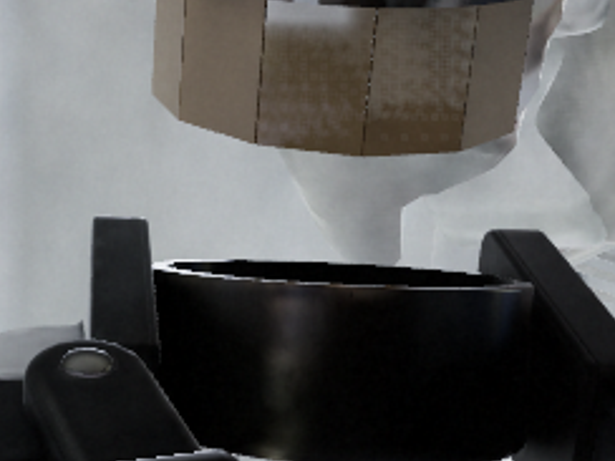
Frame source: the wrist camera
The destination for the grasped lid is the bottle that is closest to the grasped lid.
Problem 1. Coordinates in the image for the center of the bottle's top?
(331, 101)
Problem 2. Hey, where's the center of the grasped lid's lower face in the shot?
(335, 272)
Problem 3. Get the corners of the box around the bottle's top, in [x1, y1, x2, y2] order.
[156, 58, 515, 155]
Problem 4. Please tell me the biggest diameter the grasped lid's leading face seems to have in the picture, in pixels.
383
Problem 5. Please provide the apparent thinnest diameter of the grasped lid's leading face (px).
23
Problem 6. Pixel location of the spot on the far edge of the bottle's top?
(336, 59)
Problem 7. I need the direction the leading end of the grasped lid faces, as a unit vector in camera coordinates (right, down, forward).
[0.04, -1.00, 0.00]
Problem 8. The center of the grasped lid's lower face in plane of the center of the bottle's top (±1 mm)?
no
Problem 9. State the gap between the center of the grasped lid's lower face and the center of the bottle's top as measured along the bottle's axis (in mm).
22.5
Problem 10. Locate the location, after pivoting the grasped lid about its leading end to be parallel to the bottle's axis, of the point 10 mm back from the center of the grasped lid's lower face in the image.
(328, 348)
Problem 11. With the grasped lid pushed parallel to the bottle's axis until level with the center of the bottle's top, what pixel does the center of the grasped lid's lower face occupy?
(353, 88)
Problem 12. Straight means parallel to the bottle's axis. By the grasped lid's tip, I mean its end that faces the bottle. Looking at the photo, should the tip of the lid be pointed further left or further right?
It should be pointed further right.
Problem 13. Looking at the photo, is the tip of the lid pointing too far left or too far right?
It's pointing too far left.
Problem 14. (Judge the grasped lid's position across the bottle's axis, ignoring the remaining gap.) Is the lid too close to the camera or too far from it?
Too far
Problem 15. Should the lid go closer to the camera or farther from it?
Closer
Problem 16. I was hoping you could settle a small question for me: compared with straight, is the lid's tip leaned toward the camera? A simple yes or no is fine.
No
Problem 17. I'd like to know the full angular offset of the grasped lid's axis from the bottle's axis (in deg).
19
